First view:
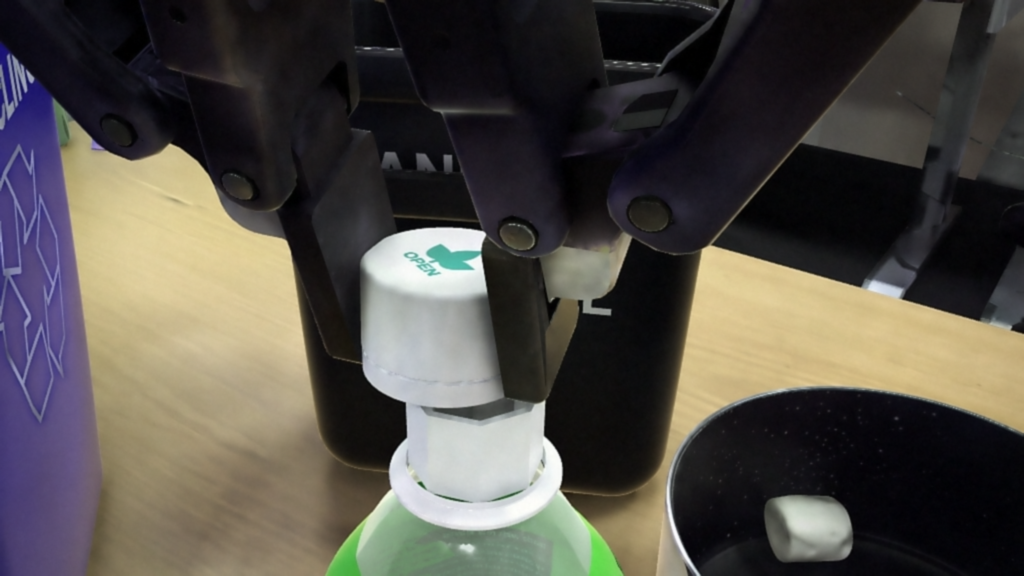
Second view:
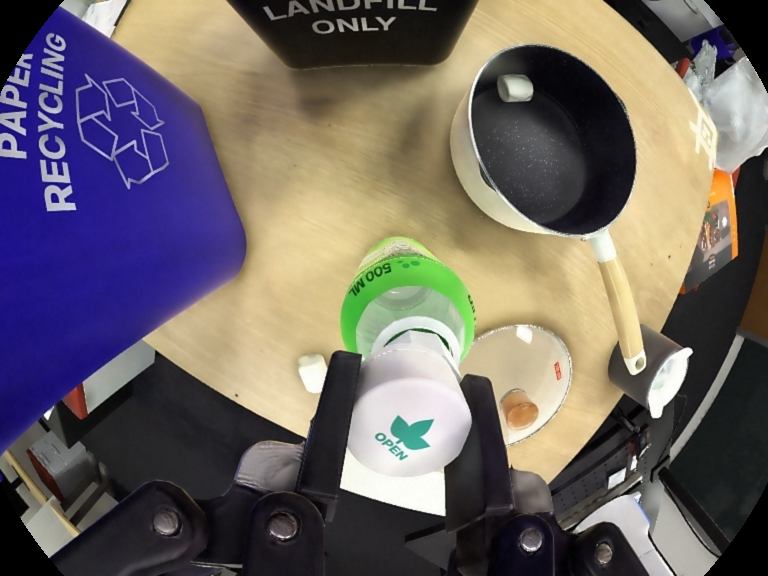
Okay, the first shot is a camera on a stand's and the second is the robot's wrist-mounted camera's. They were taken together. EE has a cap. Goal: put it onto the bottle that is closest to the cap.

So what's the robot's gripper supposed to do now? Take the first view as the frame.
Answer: Swing the cap's rear end 3.1° nearer to the camera, pivoting on its leading end. Move the cap 5.2 mm to the right and 1.9 mm nearer to the camera. Then slide it straight on.
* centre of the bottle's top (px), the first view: (476,383)
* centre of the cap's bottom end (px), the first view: (447,364)
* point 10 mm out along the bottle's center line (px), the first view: (476,335)
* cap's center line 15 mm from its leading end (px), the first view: (448,288)
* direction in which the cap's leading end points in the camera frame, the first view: [-0.04, 0.91, 0.42]
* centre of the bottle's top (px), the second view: (421,388)
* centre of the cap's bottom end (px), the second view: (403,391)
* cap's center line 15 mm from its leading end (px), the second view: (407,420)
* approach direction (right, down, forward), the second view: [0.01, -0.22, 0.97]
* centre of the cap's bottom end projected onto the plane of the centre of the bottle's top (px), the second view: (403,385)
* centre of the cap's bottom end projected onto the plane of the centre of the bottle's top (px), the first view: (447,378)
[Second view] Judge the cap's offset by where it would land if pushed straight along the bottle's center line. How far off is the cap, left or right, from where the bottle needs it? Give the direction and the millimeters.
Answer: 5.3 mm left
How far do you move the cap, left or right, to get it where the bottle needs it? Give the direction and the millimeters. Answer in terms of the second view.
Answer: 5.3 mm right
